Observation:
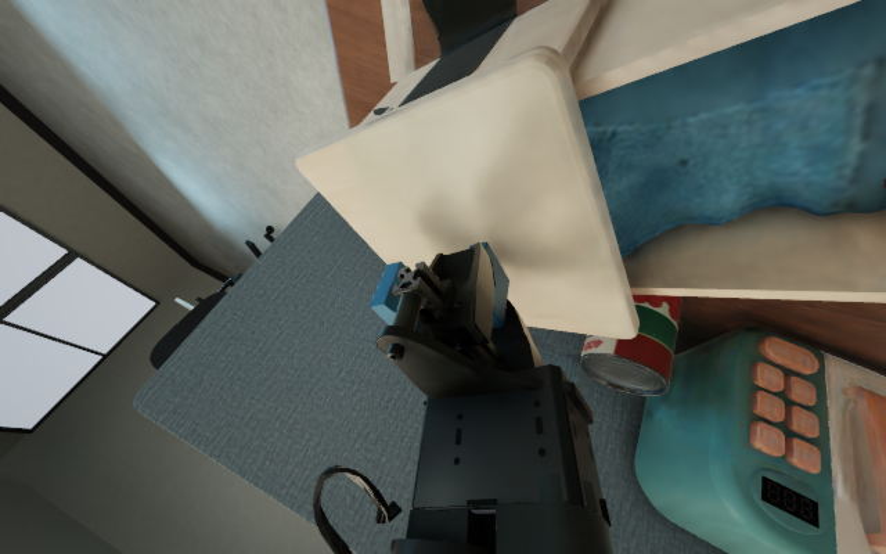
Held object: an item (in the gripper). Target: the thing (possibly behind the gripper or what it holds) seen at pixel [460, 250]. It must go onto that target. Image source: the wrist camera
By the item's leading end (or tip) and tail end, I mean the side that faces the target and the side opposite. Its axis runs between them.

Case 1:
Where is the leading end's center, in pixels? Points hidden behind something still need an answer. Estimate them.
[446, 271]

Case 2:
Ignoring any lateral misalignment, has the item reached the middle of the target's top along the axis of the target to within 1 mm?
no

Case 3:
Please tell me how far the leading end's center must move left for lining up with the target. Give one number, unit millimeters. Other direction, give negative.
-0.9

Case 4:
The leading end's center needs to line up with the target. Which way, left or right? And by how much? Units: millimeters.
right, 0.9 mm

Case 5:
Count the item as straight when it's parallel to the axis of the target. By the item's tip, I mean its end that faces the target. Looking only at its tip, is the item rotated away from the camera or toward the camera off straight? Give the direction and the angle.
Away from the camera, 12°

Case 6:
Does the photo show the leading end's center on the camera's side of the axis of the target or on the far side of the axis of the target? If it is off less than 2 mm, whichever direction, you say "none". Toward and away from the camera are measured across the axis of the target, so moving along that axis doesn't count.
none

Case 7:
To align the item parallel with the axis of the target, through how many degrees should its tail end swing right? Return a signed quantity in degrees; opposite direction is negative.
-10

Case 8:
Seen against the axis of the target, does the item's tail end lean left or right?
right
